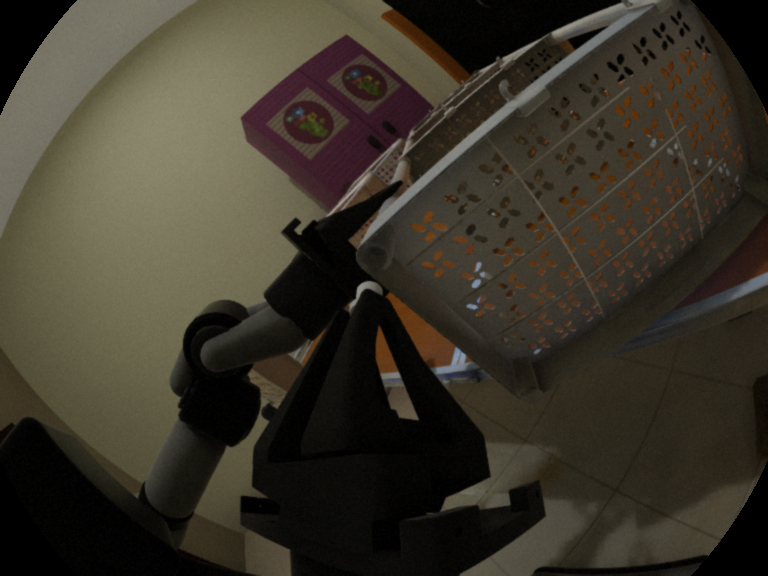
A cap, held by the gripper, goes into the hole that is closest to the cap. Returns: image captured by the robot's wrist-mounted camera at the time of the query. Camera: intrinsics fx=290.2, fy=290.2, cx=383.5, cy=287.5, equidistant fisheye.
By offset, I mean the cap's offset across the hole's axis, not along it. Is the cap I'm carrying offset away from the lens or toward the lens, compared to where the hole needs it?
It's offset away from the lens.
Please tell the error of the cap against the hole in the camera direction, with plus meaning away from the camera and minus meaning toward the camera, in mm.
+9 mm
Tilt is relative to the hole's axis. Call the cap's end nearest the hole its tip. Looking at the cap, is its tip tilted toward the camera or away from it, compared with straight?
toward
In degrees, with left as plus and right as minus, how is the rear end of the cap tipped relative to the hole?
-10°
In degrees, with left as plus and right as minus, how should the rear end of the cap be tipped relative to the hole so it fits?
+10°
